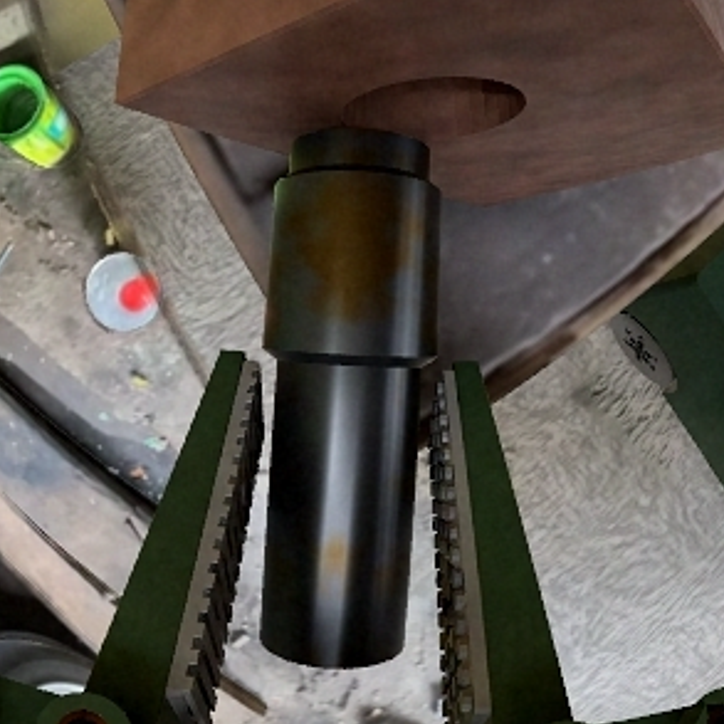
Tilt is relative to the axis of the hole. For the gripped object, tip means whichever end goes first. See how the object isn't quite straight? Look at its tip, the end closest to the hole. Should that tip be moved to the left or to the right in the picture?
Left
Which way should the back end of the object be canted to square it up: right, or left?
It should be canted right.
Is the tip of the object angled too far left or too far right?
Too far right
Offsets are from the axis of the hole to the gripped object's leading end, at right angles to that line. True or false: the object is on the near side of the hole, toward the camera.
False
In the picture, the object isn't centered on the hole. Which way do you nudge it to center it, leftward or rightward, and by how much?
Rightward, 15.2 mm
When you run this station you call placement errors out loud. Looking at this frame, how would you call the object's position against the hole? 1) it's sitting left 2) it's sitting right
1
